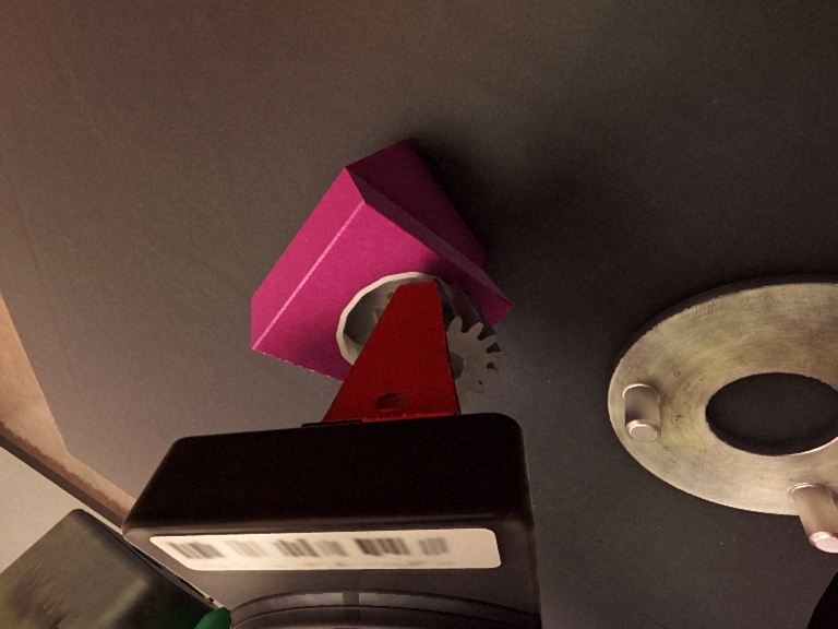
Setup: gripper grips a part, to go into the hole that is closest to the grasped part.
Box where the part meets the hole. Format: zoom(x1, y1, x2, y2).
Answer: zoom(270, 180, 570, 480)
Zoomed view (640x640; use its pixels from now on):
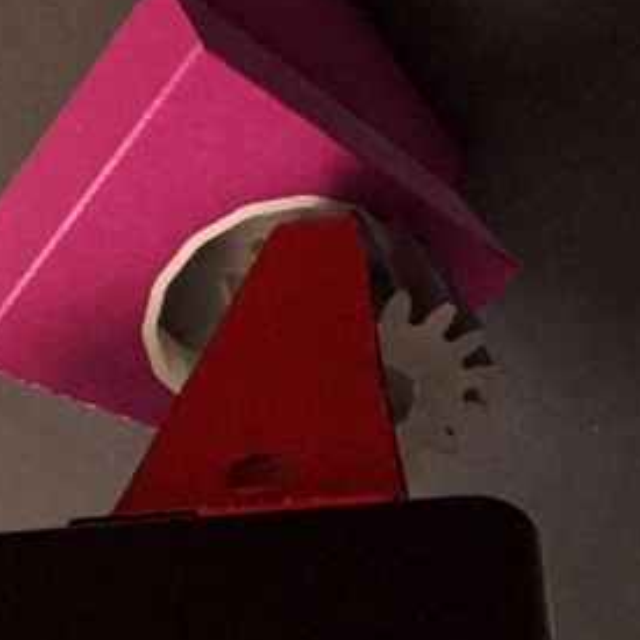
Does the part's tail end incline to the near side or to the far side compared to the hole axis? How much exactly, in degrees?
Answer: near side, 4°
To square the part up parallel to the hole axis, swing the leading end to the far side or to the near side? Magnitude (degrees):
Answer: near side, 4°
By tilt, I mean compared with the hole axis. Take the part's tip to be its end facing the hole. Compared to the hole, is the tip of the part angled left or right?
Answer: Right.
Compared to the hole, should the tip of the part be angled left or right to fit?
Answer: Left.
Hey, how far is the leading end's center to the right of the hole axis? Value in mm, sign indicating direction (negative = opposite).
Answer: 7.8
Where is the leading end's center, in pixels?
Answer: [328, 312]
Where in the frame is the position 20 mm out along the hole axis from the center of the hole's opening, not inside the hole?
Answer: [315, 389]
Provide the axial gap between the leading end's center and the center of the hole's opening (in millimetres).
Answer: 4.6 mm
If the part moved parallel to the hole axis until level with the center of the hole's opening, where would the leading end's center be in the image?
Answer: [319, 297]
